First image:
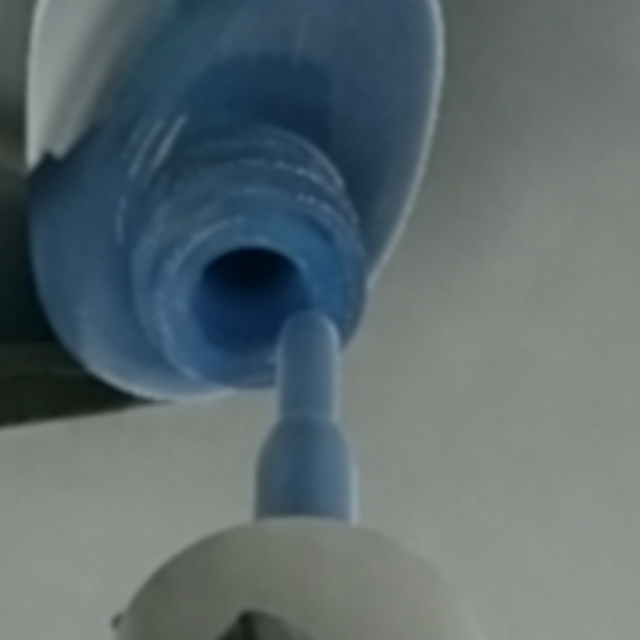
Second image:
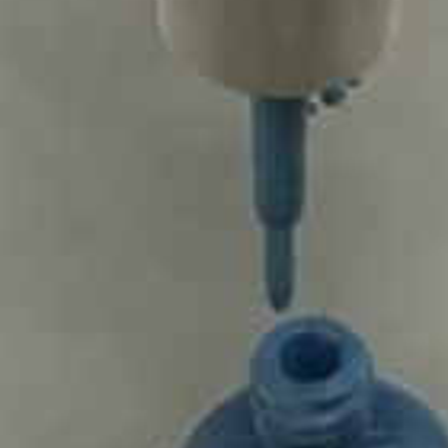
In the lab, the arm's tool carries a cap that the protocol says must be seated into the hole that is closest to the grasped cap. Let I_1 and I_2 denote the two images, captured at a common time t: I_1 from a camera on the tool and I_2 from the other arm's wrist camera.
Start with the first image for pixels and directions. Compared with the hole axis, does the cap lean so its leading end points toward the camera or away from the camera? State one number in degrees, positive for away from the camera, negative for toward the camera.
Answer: 0
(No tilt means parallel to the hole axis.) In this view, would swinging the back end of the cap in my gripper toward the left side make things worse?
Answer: Yes
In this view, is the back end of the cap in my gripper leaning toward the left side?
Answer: Yes
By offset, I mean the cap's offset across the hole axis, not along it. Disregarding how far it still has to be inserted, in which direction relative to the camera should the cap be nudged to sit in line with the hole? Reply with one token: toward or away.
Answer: away
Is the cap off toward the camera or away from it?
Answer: toward
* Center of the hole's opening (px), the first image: (252, 302)
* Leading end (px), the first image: (309, 322)
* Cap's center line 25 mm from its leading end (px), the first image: (302, 570)
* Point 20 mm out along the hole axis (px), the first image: (268, 482)
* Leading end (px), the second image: (279, 306)
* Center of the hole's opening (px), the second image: (310, 356)
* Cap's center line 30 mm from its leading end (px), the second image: (278, 63)
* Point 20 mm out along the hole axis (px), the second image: (304, 213)
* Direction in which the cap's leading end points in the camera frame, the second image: [-0.03, 0.54, 0.84]
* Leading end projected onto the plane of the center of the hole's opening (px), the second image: (282, 344)
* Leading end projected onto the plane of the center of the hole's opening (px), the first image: (303, 274)
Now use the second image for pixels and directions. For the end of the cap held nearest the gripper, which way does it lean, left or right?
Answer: right
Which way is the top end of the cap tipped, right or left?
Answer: It's tipped right.
